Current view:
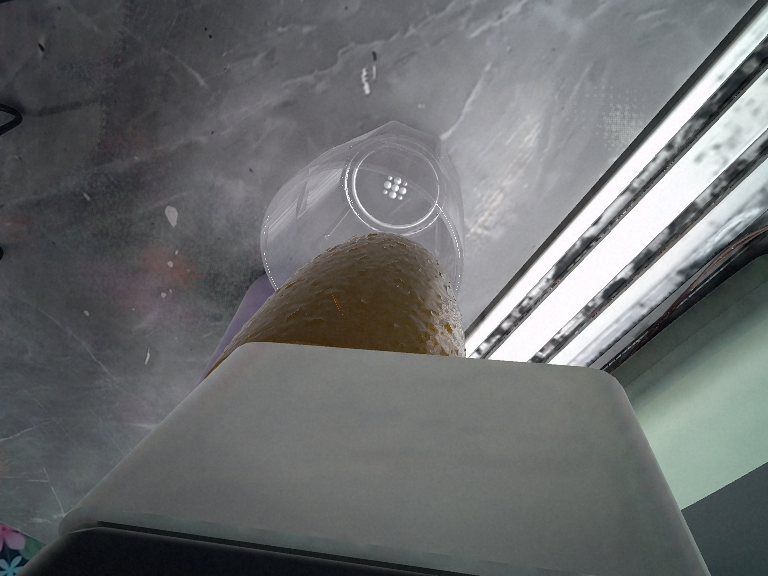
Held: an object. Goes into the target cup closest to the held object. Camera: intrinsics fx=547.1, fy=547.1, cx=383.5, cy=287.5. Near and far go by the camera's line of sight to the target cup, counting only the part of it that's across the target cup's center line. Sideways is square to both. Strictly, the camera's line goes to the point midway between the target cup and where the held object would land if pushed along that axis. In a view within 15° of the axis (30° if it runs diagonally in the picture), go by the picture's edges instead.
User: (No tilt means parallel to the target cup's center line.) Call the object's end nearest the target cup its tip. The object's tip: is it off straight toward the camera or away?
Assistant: Toward, by 1.7°.
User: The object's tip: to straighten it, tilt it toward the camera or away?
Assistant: Away, by 1.7°.
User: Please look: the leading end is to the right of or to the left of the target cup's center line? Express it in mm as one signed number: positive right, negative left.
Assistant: 14.1
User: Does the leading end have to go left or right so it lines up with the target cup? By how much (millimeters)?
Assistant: Left, 14.1 mm
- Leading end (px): (387, 286)
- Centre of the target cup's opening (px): (358, 262)
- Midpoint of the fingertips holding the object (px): (456, 439)
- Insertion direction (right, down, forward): [0.20, -0.52, 0.83]
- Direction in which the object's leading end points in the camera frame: [0.21, -0.54, 0.81]
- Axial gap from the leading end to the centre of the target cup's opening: 9.3 mm
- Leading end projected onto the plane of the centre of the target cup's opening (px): (392, 274)
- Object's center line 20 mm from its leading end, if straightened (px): (376, 315)
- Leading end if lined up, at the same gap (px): (352, 274)
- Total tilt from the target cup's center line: 1.7°
